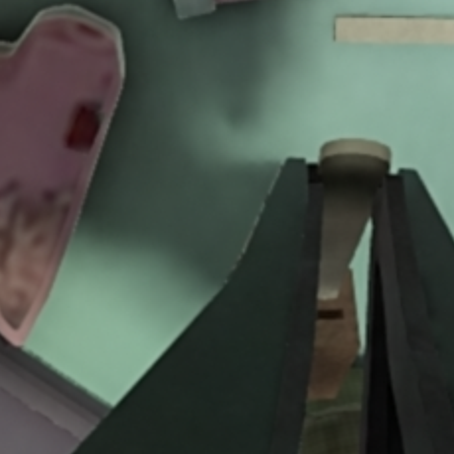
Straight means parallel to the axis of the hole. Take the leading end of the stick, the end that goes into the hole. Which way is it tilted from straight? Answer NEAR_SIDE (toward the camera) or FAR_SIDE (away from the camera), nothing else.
FAR_SIDE

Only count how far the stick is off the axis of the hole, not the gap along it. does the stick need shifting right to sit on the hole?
yes

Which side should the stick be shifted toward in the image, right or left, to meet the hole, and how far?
Right, 4 mm

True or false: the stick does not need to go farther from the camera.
False

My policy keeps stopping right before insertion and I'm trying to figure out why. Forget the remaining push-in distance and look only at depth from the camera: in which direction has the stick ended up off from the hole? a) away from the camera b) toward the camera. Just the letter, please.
b

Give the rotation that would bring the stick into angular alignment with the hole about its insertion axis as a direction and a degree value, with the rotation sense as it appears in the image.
anticlockwise 7 deg

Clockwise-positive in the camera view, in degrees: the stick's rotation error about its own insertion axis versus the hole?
7°

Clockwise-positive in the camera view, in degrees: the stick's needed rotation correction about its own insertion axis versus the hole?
-7°
